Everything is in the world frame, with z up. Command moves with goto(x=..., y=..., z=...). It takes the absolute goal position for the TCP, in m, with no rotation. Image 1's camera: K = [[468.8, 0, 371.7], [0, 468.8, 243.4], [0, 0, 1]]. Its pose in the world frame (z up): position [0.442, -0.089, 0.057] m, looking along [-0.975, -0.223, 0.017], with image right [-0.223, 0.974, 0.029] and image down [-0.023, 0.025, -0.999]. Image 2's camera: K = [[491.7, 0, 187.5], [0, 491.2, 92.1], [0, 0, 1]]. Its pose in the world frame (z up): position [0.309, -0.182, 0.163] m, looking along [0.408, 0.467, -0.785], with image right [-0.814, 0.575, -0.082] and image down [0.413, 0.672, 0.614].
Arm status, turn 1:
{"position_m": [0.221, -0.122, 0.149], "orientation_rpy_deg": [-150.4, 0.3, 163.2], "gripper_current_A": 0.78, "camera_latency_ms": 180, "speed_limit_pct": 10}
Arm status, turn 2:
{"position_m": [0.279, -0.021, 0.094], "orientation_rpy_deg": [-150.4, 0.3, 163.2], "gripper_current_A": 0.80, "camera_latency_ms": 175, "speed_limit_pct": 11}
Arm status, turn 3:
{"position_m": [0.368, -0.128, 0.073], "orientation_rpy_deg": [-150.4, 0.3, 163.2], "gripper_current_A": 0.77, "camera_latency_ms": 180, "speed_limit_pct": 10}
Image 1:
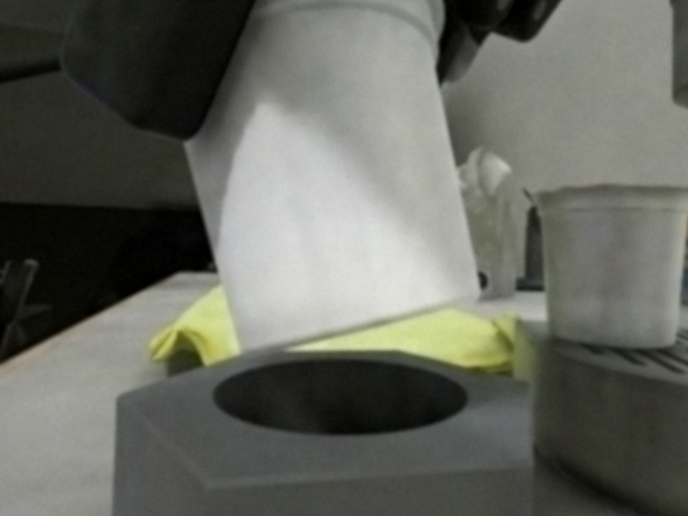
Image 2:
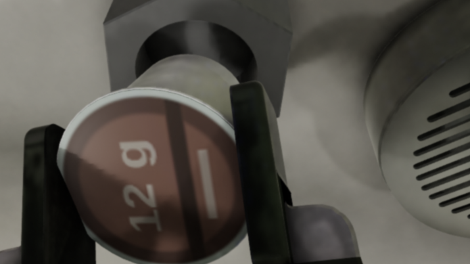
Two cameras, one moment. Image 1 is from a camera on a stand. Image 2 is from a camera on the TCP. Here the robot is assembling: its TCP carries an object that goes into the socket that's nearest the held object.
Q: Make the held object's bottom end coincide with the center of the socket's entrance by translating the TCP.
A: goto(x=0.364, y=-0.132, z=0.063)
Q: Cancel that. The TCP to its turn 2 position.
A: goto(x=0.279, y=-0.021, z=0.094)
